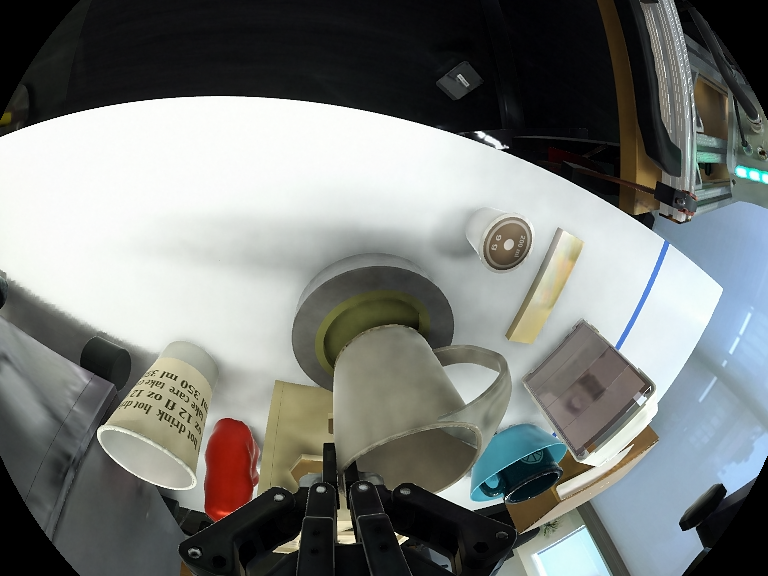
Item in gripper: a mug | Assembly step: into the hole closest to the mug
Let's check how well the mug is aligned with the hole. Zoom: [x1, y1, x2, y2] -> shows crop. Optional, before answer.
[180, 270, 480, 570]
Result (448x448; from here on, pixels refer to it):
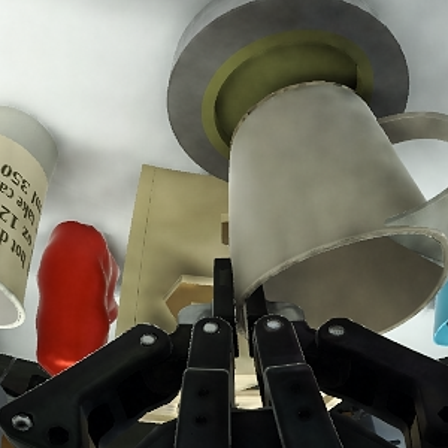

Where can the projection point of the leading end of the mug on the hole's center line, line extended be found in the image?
(294, 120)

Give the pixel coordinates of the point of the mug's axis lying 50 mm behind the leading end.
(321, 210)

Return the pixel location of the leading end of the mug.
(303, 144)

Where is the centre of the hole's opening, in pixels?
(291, 109)

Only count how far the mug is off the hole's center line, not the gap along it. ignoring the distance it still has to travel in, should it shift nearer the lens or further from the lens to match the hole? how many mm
nearer the lens, 18.4 mm

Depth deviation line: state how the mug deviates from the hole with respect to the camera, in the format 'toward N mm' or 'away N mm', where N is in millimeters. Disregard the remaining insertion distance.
away 18.4 mm

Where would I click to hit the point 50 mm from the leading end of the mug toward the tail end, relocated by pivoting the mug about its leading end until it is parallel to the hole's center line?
(320, 215)

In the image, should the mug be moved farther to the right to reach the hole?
No

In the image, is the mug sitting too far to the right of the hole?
Yes

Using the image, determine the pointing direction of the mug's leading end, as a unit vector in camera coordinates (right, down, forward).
[-0.17, -0.39, 0.90]

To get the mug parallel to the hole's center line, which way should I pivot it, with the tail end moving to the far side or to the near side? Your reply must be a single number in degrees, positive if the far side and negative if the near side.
4

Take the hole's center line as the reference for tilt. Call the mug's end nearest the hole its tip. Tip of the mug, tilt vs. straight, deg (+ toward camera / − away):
-4°

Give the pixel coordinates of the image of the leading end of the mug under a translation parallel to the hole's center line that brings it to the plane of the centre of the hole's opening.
(301, 133)

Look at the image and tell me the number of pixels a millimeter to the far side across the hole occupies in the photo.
1.4
